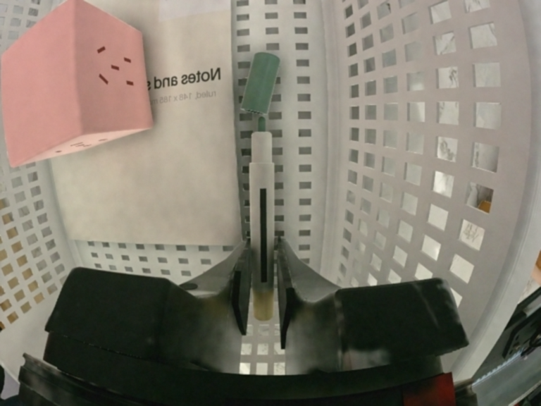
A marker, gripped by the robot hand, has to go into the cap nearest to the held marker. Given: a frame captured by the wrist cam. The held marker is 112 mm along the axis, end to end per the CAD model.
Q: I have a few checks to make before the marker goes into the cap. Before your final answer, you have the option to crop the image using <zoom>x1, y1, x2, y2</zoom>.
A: <zoom>200, 80, 300, 180</zoom>
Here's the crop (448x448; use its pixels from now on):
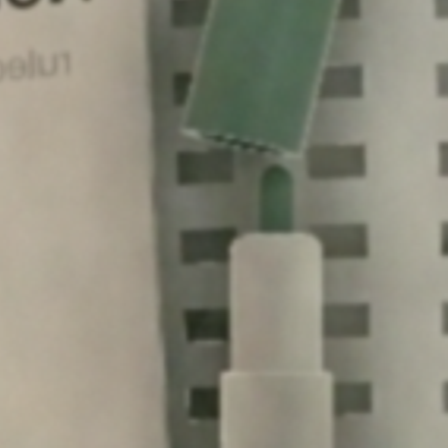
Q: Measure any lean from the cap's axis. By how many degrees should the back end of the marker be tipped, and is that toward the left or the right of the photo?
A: 13°, toward the left.
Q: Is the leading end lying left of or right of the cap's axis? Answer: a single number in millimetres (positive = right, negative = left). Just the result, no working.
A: 4.3
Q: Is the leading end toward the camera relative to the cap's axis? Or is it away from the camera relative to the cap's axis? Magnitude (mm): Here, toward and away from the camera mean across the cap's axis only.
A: Unclear from this view: probably between 14.0 mm toward and 5.0 mm away. I'd look again from closer, or from another side.
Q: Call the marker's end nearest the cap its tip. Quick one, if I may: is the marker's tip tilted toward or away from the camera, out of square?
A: Away
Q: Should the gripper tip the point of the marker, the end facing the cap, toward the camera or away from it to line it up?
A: Toward the camera
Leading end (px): x=276, y=165
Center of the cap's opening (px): x=241, y=143
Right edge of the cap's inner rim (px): x=286, y=153
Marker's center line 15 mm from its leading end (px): x=276, y=299
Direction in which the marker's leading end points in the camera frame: [0.00, -0.98, -0.19]
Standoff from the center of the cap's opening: 1.6 mm
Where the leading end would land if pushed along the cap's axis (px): x=279, y=151
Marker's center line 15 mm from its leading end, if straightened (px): x=245, y=296
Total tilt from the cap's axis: 14°
